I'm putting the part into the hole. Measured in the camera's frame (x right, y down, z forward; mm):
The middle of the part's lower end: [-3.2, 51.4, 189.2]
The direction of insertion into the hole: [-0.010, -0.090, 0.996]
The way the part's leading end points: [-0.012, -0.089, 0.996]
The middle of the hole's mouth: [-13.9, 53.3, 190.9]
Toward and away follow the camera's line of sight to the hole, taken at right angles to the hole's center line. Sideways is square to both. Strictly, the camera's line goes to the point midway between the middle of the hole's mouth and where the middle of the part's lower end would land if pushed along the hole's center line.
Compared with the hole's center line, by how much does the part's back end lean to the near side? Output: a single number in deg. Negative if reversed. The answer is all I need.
0.1
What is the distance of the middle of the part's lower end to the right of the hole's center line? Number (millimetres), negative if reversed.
10.4
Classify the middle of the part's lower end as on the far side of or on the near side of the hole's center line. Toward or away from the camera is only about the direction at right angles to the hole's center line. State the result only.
near side
